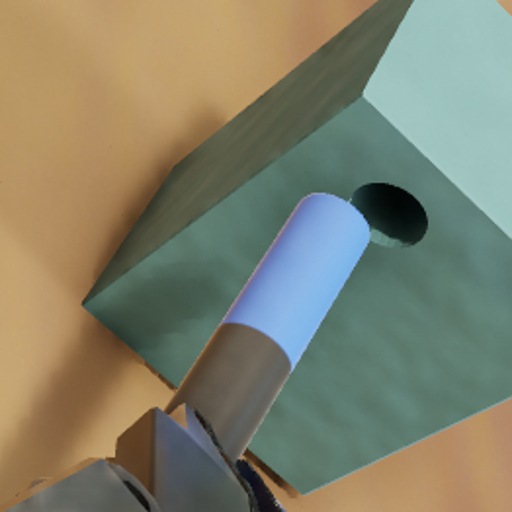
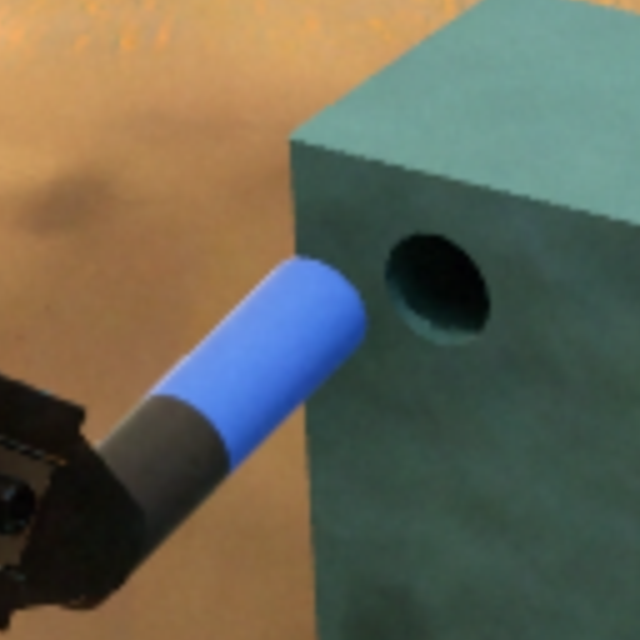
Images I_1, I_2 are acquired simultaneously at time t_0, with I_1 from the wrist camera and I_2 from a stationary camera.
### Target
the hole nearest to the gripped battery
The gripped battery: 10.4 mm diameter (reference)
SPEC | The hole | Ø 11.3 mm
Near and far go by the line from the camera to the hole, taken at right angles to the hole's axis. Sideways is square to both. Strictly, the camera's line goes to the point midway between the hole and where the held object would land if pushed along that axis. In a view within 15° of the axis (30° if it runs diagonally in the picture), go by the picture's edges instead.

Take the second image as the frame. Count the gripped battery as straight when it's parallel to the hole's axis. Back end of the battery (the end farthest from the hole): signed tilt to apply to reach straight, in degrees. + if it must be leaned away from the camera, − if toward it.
-6°
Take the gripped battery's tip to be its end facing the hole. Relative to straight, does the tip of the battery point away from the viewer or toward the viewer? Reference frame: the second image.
toward
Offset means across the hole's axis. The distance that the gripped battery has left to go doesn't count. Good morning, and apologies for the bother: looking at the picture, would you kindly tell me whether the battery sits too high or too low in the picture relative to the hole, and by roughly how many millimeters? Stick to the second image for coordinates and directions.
Too high, by 5.4 mm
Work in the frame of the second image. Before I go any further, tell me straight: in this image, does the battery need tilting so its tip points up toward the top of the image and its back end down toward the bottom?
No
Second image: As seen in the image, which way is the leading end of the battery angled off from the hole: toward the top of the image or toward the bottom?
top
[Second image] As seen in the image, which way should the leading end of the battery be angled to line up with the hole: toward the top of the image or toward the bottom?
bottom
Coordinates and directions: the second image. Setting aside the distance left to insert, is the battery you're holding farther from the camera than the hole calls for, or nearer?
Farther
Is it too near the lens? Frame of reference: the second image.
No
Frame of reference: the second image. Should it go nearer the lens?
Yes
